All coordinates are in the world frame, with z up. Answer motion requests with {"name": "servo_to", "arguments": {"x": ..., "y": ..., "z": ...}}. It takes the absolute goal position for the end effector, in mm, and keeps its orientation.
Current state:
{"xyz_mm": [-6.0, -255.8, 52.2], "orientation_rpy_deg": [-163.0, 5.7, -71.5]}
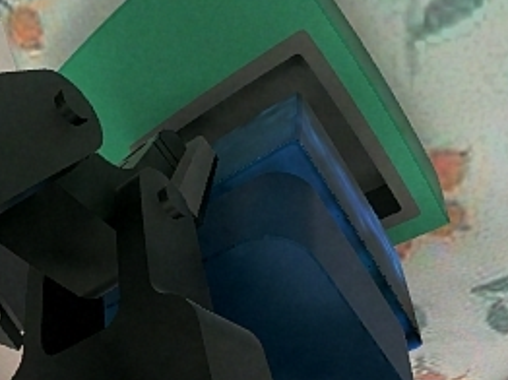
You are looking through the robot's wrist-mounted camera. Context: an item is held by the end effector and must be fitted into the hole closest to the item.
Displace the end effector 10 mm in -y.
{"name": "servo_to", "arguments": {"x": -6.0, "y": -265.8, "z": 52.2}}
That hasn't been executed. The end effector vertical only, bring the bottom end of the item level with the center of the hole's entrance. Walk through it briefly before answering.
Now at [-6.0, -255.8, 52.2]
Move by [0.0, 0.0, -16.9]
x: -6.0 + 0.0 = -6.0
y: -255.8 + 0.0 = -255.8
z: 52.2 - 16.9 = 35.3
Answer: {"name": "servo_to", "arguments": {"x": -6.0, "y": -255.8, "z": 35.3}}
